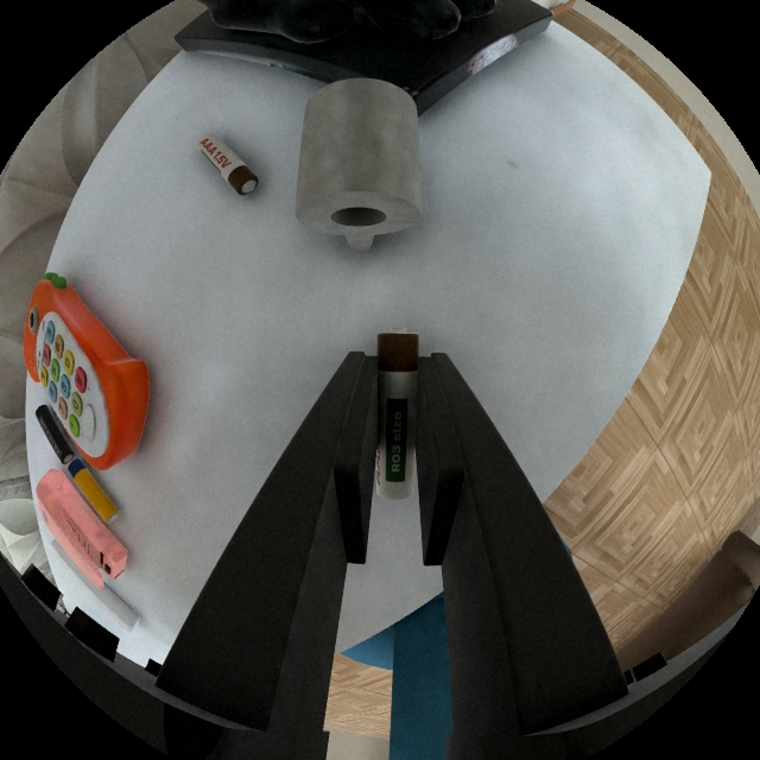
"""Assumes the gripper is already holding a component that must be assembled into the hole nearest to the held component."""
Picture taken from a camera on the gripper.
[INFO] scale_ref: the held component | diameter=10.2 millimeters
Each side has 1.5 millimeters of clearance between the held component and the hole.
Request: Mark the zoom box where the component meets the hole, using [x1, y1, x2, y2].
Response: [160, 170, 570, 580]
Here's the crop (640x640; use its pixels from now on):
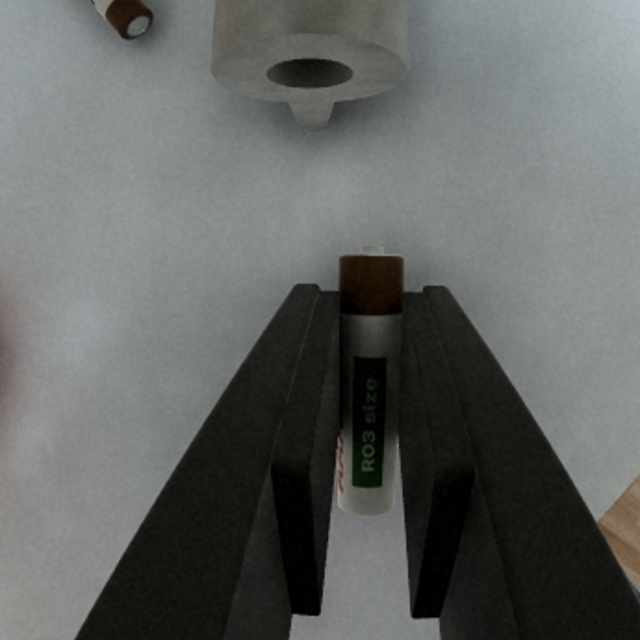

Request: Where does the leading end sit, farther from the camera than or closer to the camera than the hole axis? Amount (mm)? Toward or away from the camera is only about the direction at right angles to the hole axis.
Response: 2 mm farther

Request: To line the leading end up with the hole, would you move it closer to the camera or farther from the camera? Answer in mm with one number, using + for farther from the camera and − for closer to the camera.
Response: -2

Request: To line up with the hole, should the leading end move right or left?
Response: Left

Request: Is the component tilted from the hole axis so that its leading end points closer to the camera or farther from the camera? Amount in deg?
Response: 1° closer

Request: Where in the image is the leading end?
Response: (371, 246)

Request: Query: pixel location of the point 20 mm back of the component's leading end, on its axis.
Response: (369, 372)

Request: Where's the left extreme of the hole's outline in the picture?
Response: (266, 76)

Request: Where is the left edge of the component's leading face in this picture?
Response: (340, 245)

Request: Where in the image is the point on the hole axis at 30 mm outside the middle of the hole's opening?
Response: (309, 268)

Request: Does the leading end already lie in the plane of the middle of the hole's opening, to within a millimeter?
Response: No

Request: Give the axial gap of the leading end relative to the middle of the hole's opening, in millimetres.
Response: 27

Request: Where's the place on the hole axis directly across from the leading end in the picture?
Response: (309, 246)

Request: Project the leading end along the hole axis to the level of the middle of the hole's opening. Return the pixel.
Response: (370, 79)

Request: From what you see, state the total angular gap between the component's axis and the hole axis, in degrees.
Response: 1
